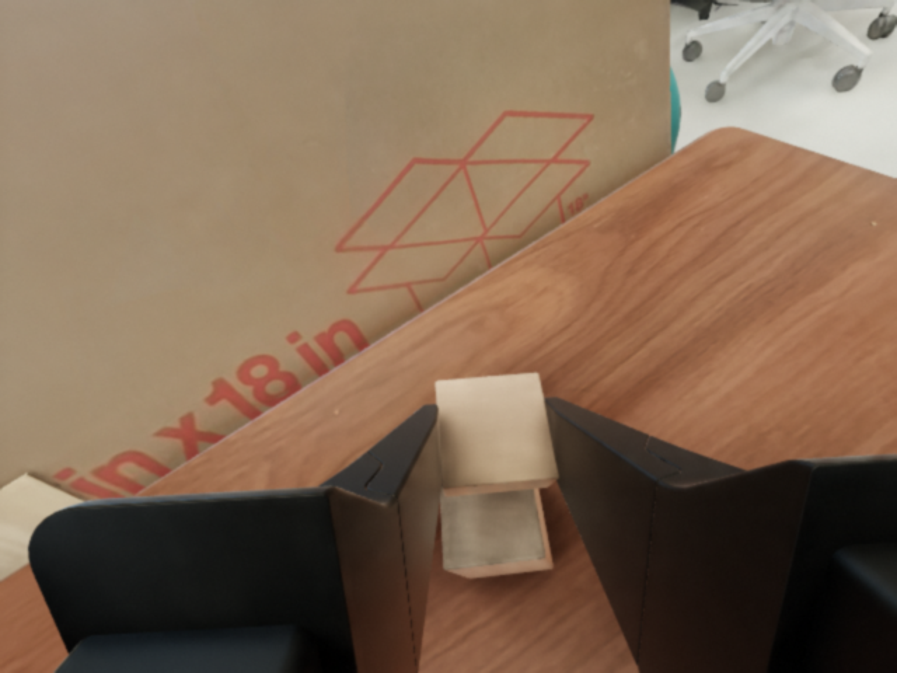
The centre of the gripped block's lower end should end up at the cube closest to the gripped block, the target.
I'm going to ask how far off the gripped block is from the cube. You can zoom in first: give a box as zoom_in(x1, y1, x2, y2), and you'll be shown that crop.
zoom_in(350, 293, 730, 673)
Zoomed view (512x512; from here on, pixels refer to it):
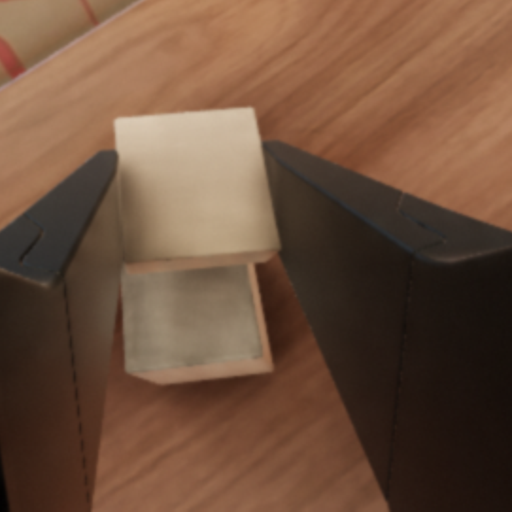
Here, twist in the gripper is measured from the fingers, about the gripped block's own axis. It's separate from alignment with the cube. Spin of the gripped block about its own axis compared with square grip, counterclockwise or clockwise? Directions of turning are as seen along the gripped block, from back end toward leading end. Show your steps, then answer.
Across its leading end, its midline runs from [121, 205] to [254, 194]
Square in the fingers, that would run from [121, 203] to [254, 196]
So it's rolled about 2° counterclockwise
Answer: Counterclockwise
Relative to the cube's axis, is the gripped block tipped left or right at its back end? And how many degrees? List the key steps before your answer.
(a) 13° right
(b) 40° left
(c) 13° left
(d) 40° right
Leading end at [188, 199]
10 mm back along its center line: [191, 187]
If it were straight, that would be at [179, 182]
The difference has a component of 11.2 px right
At about 4.92 px/mm, that's 11.2 / 4.92 = 2.3 mm
Its back end leans asin(2.3 / 10) = 13° that way, so its leading end points left
Answer: a
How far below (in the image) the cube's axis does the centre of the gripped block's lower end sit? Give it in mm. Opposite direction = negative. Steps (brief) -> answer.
Leading end at [188, 199], cube at [184, 289]
Gap along the axis ≈ 10.4 mm
Pushed straight on, it lands at [196, 215]
Its miss has a component of 73.2 px toward the top of the picture
Scale that way ≈ 4.57 px/mm
Offset = 73.2 / 4.57 = 16.0 mm
Answer: -16.0
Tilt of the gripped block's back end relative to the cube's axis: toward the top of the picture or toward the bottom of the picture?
Down
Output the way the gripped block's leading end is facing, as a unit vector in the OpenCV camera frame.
[0.03, 0.49, 0.87]
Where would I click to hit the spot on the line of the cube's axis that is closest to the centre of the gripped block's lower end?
[174, 278]
